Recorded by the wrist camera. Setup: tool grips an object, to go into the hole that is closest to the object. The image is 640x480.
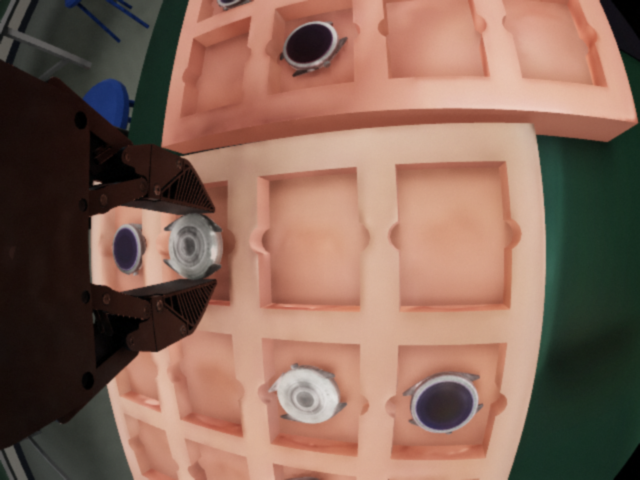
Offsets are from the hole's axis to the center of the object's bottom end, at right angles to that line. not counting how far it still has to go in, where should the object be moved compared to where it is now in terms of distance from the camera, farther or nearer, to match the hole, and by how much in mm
farther, 8.0 mm

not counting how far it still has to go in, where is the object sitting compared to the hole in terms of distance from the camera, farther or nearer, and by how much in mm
nearer, 8.0 mm

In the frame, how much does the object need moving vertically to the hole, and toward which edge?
1.5 mm, toward the top edge

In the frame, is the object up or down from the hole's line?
It's down from the line in the frame.

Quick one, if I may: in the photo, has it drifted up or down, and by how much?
Down, 1.5 mm
